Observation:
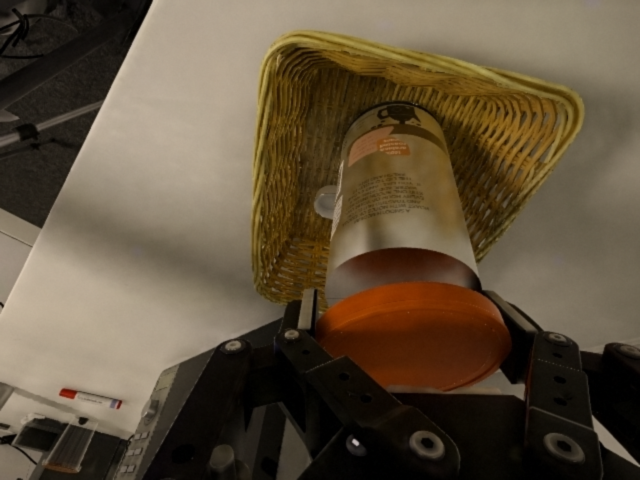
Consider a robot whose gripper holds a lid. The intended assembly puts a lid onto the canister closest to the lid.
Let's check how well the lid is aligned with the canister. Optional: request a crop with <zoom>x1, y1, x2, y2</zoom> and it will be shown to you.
<zoom>240, 140, 580, 480</zoom>
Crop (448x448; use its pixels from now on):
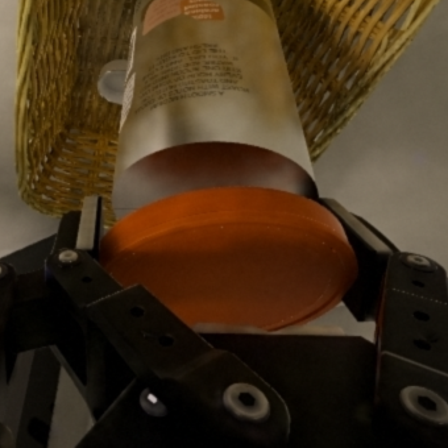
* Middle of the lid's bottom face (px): [215, 263]
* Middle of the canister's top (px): [210, 207]
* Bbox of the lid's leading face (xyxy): [93, 186, 344, 317]
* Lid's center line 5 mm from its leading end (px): [218, 278]
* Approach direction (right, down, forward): [0.11, -0.73, 0.67]
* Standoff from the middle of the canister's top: 25.6 mm
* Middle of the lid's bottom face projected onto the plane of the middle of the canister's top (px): [211, 195]

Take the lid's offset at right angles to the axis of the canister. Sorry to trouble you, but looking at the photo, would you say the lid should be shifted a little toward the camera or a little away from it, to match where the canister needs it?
away

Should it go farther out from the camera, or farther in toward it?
Farther out from the camera, 7.5 mm.

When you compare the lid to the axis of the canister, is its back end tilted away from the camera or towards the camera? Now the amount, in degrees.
Towards, 2.5°

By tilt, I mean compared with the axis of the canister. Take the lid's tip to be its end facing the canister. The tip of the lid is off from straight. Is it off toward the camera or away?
away

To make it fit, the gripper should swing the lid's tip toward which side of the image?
Right

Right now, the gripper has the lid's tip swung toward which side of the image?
Left
